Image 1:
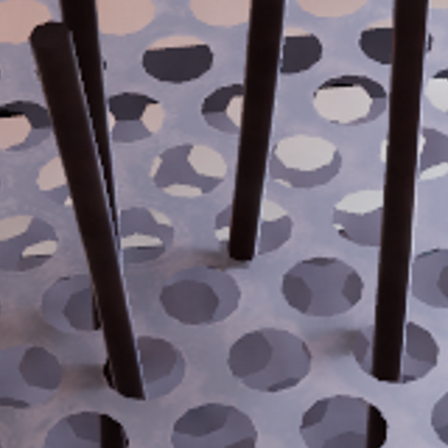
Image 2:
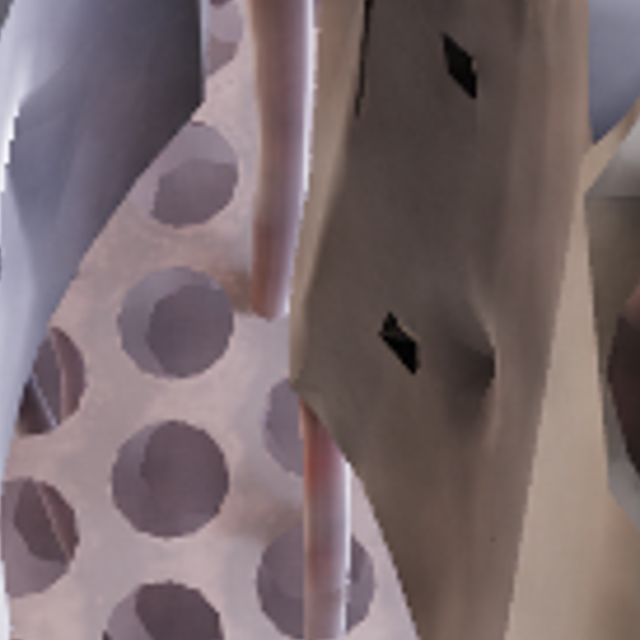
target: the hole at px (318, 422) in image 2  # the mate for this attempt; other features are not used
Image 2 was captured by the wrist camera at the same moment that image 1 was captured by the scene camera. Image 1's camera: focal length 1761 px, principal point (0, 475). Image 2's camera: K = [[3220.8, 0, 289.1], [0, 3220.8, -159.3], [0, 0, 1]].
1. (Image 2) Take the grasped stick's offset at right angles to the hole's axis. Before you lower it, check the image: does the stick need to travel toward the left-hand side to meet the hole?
No
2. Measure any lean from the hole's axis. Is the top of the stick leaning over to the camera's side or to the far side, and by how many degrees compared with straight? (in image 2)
To the camera's side, 3 degrees.
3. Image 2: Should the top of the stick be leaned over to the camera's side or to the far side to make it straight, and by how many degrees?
To the far side, 3 degrees.
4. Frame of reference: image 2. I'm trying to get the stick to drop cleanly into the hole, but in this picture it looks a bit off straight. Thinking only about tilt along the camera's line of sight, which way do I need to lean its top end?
Away from the camera
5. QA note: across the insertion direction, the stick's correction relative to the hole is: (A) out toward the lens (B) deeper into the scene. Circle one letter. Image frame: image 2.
A
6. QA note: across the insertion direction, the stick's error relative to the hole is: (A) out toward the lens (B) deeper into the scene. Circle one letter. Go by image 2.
B
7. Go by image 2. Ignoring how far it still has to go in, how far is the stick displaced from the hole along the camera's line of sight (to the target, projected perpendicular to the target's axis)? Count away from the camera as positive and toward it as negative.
+8.2 mm
